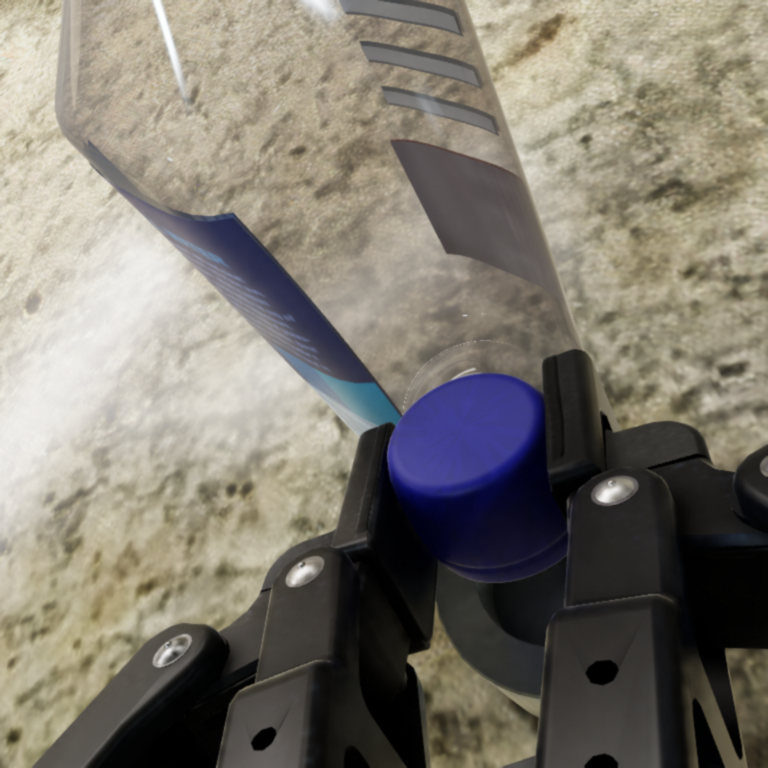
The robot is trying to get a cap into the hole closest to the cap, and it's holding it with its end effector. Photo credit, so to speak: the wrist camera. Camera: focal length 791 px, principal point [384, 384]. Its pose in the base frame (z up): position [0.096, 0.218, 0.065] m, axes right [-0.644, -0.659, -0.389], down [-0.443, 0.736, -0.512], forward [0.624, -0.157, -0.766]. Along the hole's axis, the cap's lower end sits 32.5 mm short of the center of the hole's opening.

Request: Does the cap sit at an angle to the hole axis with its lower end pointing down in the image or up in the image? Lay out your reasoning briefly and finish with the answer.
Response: Lower end at [511, 512]
20 mm back along its center line: [472, 435]
If it were straight, that would be at [476, 462]
The difference has a component of 30.1 px up in the image
At about 5.61 px/mm, that's 30.1 / 5.61 = 5.4 mm
Its tail end leans asin(5.4 / 20) = 16° that way, so its lower end points down in the image
So: Down

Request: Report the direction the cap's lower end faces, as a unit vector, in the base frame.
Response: [-0.21, 0.16, -0.96]

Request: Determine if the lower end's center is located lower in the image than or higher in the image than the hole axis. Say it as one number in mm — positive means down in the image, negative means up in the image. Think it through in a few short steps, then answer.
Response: Lower end at [511, 512], hole at [549, 566]
Gap along the axis ≈ 32.5 mm
Pushed straight in, it lands at [553, 574]
Its miss has a component of 7.8 px down in the image
Scale that way ≈ 4.71 px/mm
Offset = 7.8 / 4.71 = 1.7 mm
So: 1.7

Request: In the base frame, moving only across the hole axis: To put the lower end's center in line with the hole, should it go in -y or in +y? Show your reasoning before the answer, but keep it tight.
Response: Move right ≈ -0.6 mm, along [-0.70, -0.72, 0.00]
Move down in the image ≈ -1.6 mm, along [-0.72, 0.70, 0.00]
y: -0.6 × -0.72 + -1.6 × 0.7 = -0.7 mm
So: -y

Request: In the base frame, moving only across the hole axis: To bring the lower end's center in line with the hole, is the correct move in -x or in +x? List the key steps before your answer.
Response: Move right ≈ -0.6 mm, along [-0.70, -0.72, 0.00]
Move down in the image ≈ -1.6 mm, along [-0.72, 0.70, 0.00]
x: -0.6 × -0.7 + -1.6 × -0.72 = 1.6 mm
So: +x

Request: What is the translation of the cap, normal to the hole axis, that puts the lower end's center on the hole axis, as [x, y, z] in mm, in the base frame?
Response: [1.6, -0.8, 0.0]

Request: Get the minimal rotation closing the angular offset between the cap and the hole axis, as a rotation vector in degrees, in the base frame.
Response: [-10, -12, 0]
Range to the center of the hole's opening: 17.1 cm
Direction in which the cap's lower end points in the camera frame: [0.41, 0.71, 0.58]
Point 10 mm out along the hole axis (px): [538, 549]
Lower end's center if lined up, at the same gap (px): [507, 504]
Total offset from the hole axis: 1.7 mm
